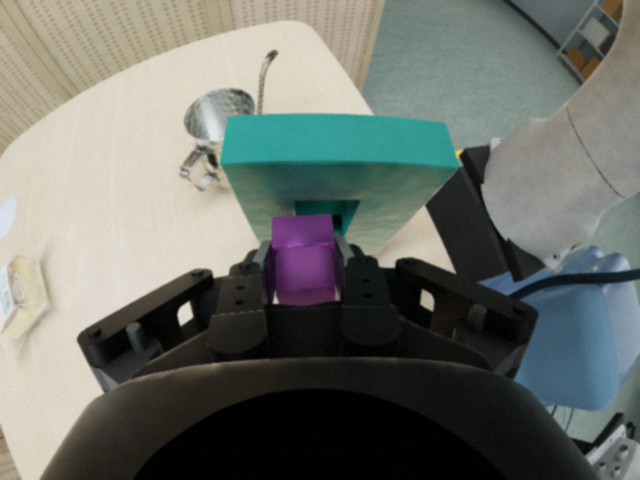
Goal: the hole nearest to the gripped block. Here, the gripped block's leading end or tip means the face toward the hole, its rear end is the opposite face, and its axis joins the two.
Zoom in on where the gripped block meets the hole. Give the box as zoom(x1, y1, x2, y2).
zoom(190, 130, 400, 340)
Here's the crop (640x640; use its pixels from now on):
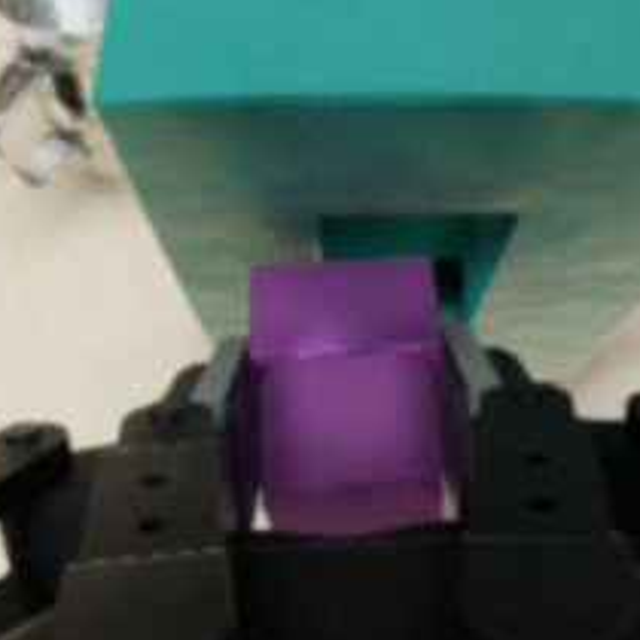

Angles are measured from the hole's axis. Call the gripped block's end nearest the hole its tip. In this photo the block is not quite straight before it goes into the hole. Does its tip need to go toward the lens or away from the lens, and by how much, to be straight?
Toward the lens, 14.4°

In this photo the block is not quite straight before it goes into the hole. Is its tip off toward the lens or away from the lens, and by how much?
Away from the lens, 14.4°

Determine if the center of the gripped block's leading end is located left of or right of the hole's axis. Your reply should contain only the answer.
left

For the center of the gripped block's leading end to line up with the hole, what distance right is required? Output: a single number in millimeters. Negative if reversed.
+12

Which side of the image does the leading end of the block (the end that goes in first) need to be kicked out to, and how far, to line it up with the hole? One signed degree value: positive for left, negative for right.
-1.8°

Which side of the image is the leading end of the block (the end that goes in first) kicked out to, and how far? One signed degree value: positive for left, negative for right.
1.8°
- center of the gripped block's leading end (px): [346, 355]
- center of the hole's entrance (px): [404, 284]
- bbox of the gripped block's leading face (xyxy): [249, 254, 431, 427]
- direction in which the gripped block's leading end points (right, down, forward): [-0.07, -0.85, 0.52]
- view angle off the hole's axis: 69.4°
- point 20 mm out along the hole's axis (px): [408, 378]

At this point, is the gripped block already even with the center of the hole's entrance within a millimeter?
no
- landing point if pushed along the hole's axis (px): [345, 282]
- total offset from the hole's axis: 12 mm
